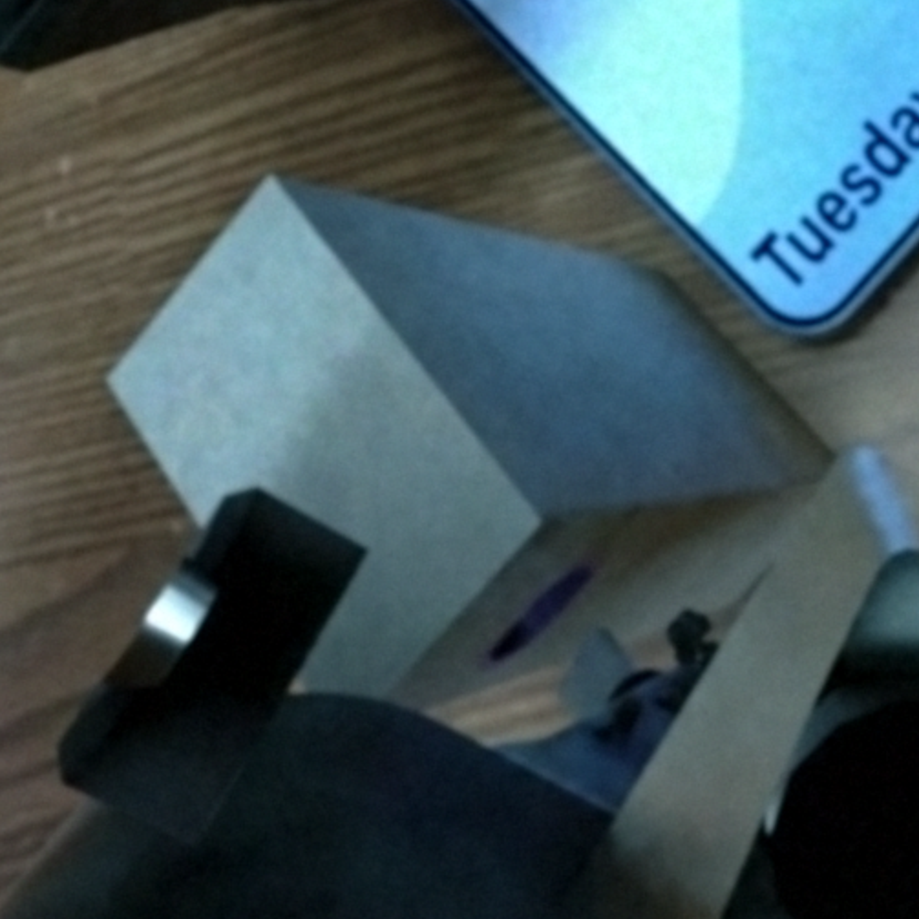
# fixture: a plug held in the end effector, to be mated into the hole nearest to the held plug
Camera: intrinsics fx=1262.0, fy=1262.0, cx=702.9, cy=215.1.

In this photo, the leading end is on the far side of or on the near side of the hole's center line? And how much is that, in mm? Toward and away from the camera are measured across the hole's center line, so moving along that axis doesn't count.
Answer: 0.4 mm to the far side
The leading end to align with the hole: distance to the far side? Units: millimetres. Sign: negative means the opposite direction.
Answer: -0.4
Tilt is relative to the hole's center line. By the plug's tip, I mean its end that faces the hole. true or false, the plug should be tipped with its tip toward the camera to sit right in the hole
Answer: true
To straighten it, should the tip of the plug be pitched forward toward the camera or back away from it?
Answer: The tip should be pitched forward toward the camera.
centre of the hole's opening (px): [541, 613]
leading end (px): [581, 661]
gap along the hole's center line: 6.0 mm
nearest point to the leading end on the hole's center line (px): [578, 663]
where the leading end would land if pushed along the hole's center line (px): [544, 612]
